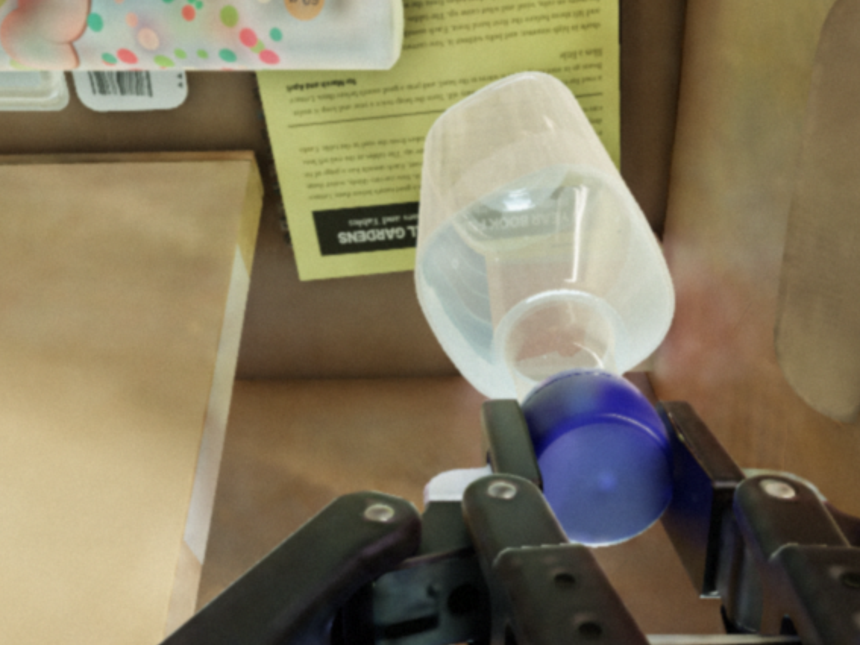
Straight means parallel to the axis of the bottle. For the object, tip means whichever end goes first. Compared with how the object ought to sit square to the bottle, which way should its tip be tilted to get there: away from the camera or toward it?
Toward it
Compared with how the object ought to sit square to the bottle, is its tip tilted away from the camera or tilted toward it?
Away from the camera
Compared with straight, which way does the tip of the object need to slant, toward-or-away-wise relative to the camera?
Toward the camera
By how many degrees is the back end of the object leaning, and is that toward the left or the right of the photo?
2°, toward the right.
